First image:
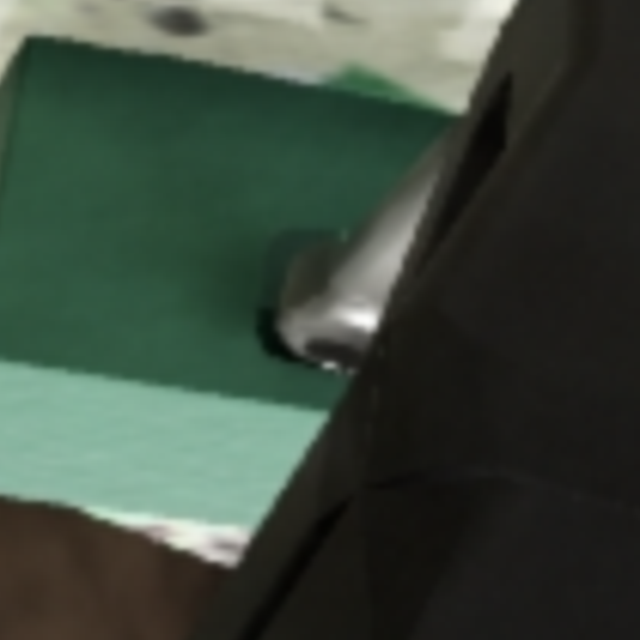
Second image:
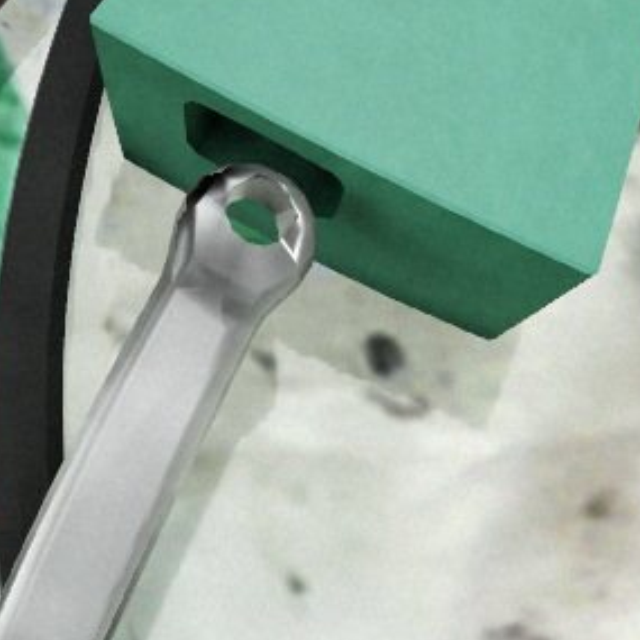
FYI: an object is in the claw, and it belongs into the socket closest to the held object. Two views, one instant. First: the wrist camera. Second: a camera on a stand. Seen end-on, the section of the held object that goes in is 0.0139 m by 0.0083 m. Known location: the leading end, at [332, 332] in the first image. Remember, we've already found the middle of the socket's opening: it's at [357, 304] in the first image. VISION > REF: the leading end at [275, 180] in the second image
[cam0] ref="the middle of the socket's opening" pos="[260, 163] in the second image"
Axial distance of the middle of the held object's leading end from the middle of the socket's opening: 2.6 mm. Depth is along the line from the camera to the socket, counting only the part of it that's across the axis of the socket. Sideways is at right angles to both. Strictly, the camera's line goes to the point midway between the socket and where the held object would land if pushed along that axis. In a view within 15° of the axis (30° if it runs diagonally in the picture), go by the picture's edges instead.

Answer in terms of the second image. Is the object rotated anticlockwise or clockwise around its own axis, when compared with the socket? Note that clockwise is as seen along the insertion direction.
Clockwise
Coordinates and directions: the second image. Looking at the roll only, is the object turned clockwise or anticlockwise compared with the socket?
Clockwise
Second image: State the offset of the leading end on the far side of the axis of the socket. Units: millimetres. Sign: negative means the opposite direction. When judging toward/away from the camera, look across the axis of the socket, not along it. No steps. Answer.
-4
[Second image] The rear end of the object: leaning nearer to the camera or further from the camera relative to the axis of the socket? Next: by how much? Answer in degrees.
Further, 1 deg
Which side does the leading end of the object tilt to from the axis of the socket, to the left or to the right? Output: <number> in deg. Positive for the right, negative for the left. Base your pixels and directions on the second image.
0
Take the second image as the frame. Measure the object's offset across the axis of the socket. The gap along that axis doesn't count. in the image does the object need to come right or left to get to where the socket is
left
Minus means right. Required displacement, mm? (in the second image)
2 mm
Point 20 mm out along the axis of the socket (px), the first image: [430, 236]
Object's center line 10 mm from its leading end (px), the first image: [367, 297]
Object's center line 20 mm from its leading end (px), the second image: [183, 352]
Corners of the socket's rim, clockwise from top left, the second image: [182, 92], [348, 179], [331, 225], [187, 150]
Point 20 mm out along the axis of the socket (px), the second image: [170, 321]
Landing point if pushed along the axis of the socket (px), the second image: [287, 160]
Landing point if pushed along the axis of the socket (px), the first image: [323, 340]
